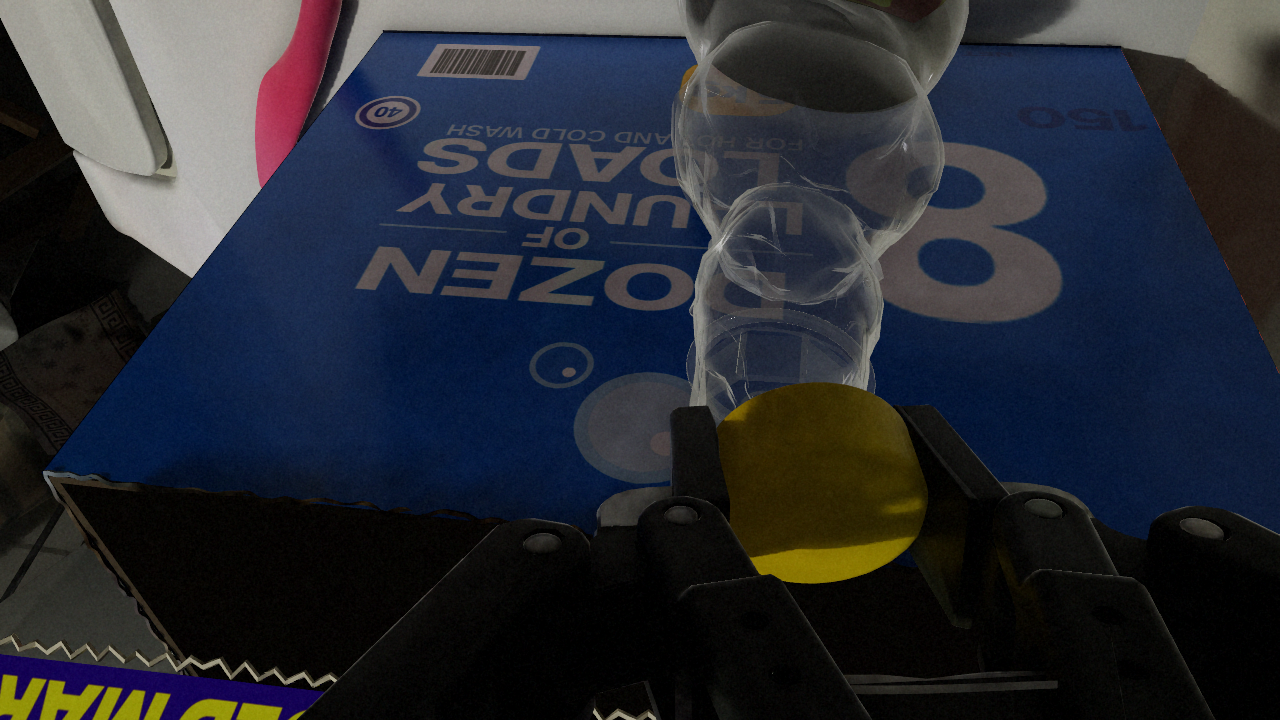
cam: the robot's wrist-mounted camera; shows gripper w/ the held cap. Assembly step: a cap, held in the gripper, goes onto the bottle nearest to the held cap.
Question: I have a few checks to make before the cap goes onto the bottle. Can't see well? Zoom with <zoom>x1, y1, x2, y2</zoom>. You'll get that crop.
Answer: <zoom>600, 230, 990, 620</zoom>
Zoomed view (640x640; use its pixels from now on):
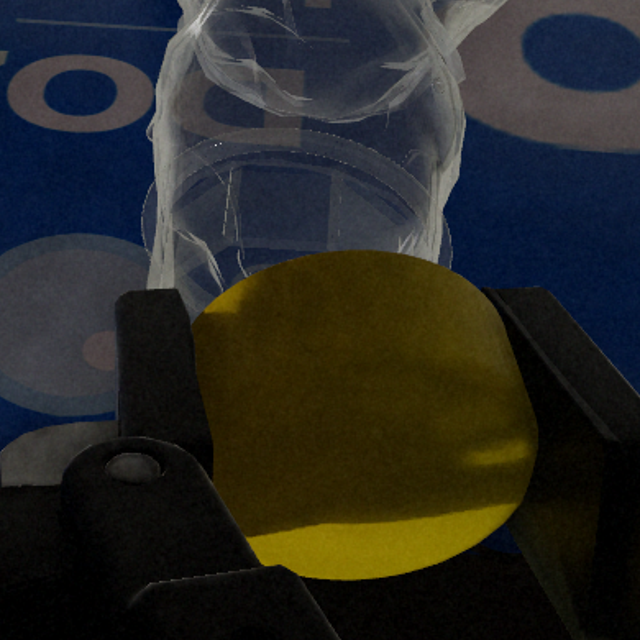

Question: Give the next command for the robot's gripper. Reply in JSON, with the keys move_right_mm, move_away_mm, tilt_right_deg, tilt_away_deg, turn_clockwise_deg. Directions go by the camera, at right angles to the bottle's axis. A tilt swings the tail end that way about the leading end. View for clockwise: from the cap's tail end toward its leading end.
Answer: {"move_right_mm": -6.9, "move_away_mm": 1.0, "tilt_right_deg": -11, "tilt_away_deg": 3, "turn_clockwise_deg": 0}
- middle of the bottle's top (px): [277, 332]
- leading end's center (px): [339, 369]
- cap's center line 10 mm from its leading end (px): [355, 441]
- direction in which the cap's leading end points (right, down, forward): [-0.03, -0.65, 0.76]
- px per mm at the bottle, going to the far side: 6.2
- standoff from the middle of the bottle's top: 5.4 mm
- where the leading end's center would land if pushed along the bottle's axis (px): [341, 331]
